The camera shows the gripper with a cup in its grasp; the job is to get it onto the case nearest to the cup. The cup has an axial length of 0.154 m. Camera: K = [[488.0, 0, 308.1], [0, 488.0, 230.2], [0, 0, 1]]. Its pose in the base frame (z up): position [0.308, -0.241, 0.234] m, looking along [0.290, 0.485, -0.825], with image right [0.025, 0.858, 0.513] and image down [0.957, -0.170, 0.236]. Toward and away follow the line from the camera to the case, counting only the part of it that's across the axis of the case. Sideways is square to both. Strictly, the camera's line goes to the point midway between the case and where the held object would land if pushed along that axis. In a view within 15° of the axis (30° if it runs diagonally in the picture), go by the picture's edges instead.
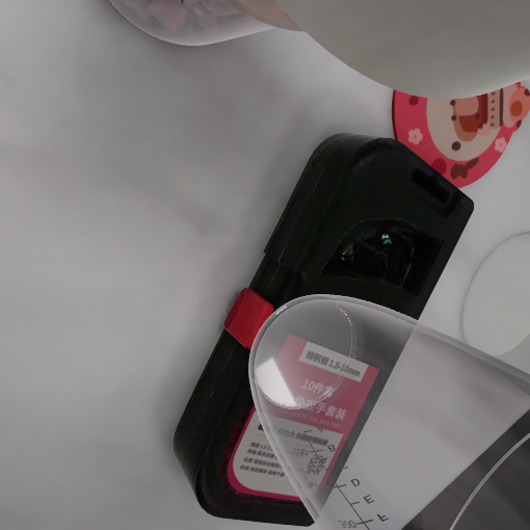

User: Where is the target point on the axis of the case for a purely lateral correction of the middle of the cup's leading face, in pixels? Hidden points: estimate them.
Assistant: (346, 346)
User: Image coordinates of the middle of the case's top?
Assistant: (340, 342)
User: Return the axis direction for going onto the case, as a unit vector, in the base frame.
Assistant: [0.00, 0.00, -1.00]
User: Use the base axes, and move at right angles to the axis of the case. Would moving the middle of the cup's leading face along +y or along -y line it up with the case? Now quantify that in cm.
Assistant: 2.60 cm +y
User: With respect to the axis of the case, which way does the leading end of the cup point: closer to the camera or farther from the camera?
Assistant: farther
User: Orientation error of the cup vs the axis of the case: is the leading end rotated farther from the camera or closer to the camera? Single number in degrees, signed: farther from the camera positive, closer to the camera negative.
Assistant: 4
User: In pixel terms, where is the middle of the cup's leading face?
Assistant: (304, 352)
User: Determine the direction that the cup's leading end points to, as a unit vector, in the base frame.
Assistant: [0.05, 0.04, -1.00]
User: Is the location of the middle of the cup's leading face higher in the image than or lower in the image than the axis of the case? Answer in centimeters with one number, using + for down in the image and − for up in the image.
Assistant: 1.59
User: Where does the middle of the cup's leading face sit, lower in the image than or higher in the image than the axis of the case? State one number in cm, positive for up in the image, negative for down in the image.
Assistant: -1.59
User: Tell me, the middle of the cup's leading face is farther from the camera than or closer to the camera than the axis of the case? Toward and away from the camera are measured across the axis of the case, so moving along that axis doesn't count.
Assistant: closer
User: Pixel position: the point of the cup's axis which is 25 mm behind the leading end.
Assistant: (329, 374)
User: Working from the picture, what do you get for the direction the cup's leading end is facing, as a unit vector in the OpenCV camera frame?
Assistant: [-0.47, -0.20, 0.86]
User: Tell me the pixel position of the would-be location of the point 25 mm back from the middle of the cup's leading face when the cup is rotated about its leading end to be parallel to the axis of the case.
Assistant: (331, 375)
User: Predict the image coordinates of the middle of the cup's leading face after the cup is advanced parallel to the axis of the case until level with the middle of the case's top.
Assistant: (299, 347)
